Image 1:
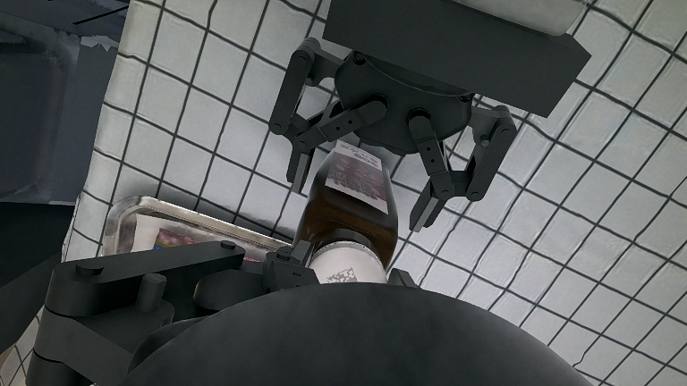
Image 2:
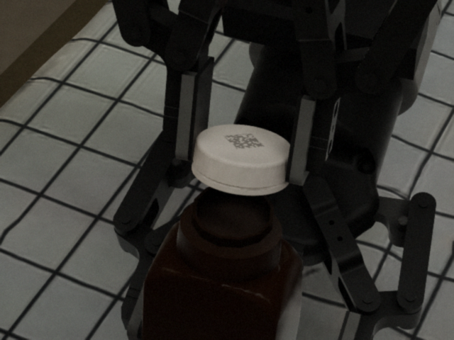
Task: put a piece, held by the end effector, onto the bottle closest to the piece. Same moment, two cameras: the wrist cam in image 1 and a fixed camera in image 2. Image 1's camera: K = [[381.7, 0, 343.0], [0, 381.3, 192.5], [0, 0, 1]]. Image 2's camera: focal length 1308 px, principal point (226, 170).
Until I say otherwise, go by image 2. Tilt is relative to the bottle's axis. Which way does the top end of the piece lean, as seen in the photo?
Right
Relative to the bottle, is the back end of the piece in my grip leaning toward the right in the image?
Yes
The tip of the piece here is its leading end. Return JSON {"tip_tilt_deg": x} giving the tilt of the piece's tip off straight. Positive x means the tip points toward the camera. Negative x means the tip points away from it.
{"tip_tilt_deg": 17}
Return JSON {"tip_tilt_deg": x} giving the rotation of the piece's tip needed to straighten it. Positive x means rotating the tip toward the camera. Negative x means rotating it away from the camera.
{"tip_tilt_deg": -17}
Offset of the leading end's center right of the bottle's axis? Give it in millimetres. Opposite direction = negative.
2
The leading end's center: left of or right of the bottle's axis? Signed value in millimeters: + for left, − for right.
-2
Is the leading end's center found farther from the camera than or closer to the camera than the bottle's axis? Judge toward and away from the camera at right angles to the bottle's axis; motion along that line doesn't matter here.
farther
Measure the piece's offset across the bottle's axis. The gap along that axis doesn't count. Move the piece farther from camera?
No
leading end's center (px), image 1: (344, 281)
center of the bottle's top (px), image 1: (342, 265)
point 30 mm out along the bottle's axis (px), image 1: (338, 300)
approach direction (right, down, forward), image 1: [0.07, -0.33, 0.94]
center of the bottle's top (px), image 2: (233, 210)
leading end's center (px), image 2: (240, 173)
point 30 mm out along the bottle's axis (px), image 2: (236, 154)
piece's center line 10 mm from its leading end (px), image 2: (243, 150)
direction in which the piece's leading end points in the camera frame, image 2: [-0.12, 0.90, 0.43]
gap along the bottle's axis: 18 mm
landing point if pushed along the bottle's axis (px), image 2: (238, 206)
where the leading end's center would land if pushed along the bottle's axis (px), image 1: (346, 262)
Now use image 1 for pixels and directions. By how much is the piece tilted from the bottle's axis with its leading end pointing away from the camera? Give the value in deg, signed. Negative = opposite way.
17
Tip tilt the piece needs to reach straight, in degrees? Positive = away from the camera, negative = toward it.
-17°
